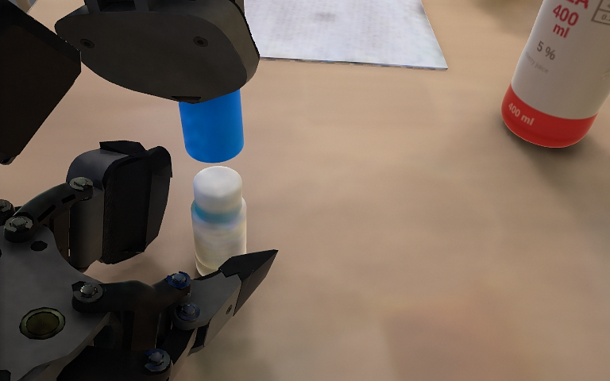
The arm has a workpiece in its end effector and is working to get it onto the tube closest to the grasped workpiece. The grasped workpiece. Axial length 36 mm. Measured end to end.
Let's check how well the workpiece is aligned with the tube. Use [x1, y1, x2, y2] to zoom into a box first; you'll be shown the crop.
[150, 90, 320, 260]
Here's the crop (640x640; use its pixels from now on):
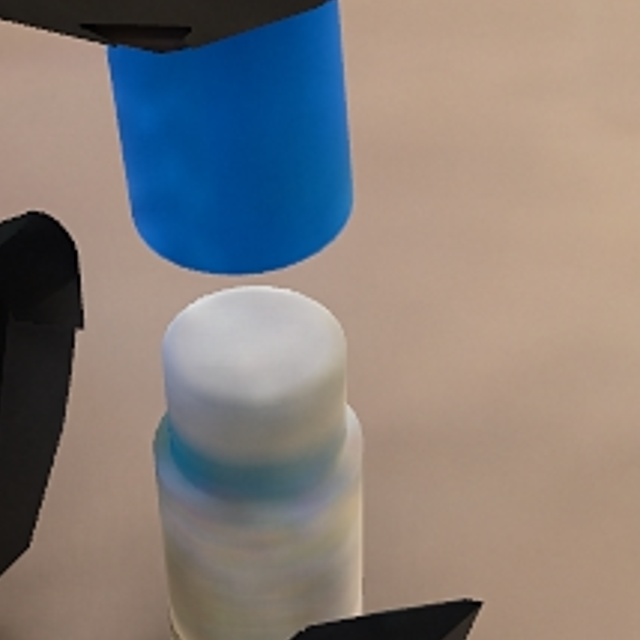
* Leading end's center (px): (243, 204)
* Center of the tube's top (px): (254, 340)
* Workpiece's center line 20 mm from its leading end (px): (226, 57)
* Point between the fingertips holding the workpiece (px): (230, 8)
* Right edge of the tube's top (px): (346, 337)
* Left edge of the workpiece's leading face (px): (131, 212)
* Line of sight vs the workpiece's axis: 51°
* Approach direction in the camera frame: [-0.08, 0.71, 0.69]
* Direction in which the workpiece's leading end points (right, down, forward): [-0.03, 0.72, 0.69]
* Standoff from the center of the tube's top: 21 mm
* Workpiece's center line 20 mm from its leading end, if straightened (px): (236, 57)
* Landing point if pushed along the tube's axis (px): (250, 339)

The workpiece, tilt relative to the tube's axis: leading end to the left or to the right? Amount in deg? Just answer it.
Right, 3°
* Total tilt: 3°
